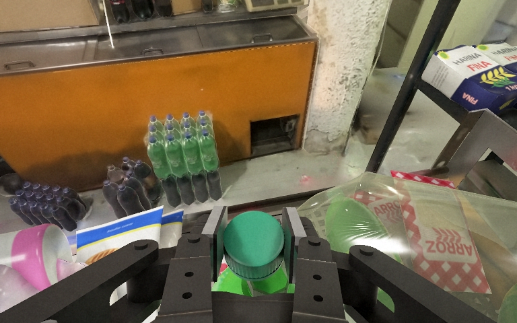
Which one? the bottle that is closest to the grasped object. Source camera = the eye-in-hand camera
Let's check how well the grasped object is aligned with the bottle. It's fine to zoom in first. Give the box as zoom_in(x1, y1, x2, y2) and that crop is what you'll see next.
zoom_in(190, 183, 330, 323)
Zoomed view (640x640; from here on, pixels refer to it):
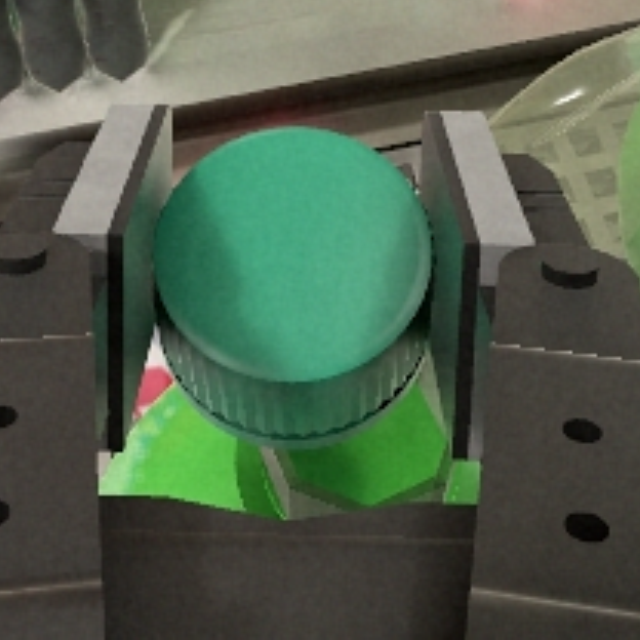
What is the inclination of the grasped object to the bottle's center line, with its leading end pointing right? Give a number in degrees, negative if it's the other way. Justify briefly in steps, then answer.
Leading end at (295, 311)
10 mm back along its center line: (293, 270)
If it were straight, that would be at (294, 268)
The difference has a component of 0.6 px left
At about 9.1 px/mm, that's 0.6 / 9.1 = 0.1 mm
Its rear end leans asin(0.1 / 10) = 1° that way, so its leading end points right
=> +1
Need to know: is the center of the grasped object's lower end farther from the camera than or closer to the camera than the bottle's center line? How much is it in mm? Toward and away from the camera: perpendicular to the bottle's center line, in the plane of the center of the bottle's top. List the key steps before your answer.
Leading end at (295, 311), bottle at (364, 407)
Gap along the axis ≈ 17.3 mm
Pushed straight on, it lands at (296, 377)
Its miss has a component of 27.9 px farther from the camera
Scale that way ≈ 7.91 px/mm
Offset = 27.9 / 7.91 = 3.5 mm
=> Farther, 3.5 mm
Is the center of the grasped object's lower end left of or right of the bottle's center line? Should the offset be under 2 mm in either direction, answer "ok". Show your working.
Leading end at (295, 311), bottle at (364, 407)
Gap along the axis ≈ 17.3 mm
Pushed straight on, it lands at (296, 377)
Its miss has a component of 69.2 px left
Scale that way ≈ 8.06 px/mm
Offset = 69.2 / 8.06 = 8.6 mm
=> Left
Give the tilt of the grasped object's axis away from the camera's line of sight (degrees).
25°
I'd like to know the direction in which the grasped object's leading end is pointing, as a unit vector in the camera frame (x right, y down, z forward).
[0.01, 0.68, 0.73]
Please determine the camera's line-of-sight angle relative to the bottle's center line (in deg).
23°
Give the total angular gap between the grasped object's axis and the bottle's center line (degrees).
1°
